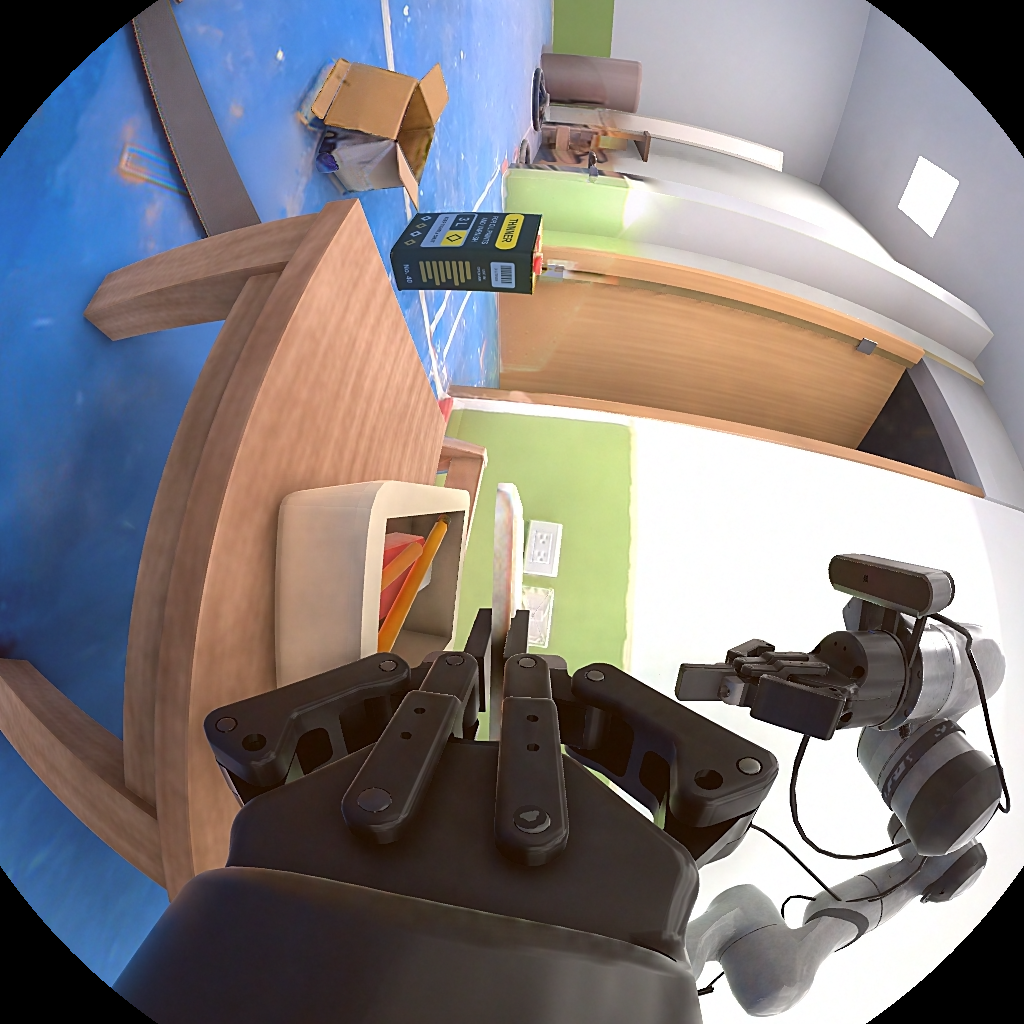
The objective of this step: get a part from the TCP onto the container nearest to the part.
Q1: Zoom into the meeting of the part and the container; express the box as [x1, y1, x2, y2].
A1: [120, 370, 700, 950]
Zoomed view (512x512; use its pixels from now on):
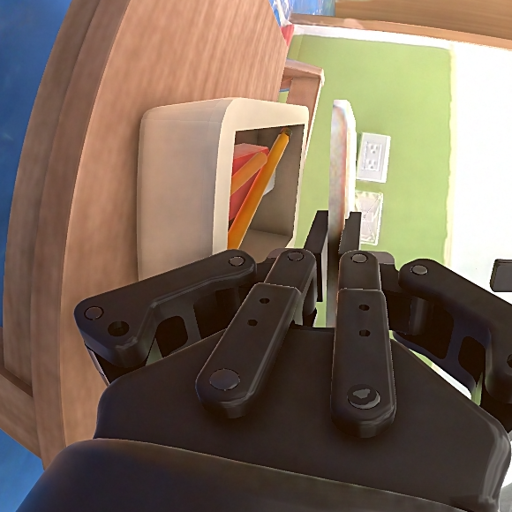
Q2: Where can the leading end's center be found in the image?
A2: (340, 211)
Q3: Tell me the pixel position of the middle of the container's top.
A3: (273, 202)
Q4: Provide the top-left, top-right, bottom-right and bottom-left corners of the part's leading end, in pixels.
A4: (332, 94), (348, 119), (343, 259), (324, 381)
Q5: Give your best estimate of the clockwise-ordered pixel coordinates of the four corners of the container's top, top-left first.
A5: (223, 93), (310, 106), (295, 246), (213, 374)
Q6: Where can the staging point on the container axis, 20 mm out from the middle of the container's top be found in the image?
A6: (307, 208)
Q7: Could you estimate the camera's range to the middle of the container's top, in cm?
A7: 21.7 cm
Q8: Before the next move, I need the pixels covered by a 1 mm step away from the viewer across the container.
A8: 0.4
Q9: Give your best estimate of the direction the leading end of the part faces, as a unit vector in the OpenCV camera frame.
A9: [-1.00, -0.03, 0.04]
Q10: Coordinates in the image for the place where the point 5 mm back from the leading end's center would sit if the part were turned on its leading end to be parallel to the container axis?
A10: (348, 212)
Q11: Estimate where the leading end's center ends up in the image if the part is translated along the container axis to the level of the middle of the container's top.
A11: (281, 202)
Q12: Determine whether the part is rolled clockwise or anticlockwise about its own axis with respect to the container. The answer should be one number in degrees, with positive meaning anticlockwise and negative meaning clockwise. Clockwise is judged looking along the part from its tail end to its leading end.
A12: -4
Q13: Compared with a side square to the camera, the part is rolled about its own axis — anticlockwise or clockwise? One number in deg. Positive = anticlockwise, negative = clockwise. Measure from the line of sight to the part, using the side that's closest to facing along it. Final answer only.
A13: 11
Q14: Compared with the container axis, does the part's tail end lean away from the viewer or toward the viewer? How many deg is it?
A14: 1° away
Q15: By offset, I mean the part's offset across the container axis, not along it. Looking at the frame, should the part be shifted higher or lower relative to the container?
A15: Lower
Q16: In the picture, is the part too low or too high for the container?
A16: It's too high in the picture.
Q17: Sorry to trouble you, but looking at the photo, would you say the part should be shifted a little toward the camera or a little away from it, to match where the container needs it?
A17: toward
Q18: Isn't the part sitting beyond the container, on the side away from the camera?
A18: Yes
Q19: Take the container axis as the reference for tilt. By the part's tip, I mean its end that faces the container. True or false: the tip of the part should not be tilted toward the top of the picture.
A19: False
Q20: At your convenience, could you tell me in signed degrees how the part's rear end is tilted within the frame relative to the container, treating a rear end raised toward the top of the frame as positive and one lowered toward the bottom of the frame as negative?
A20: +6°
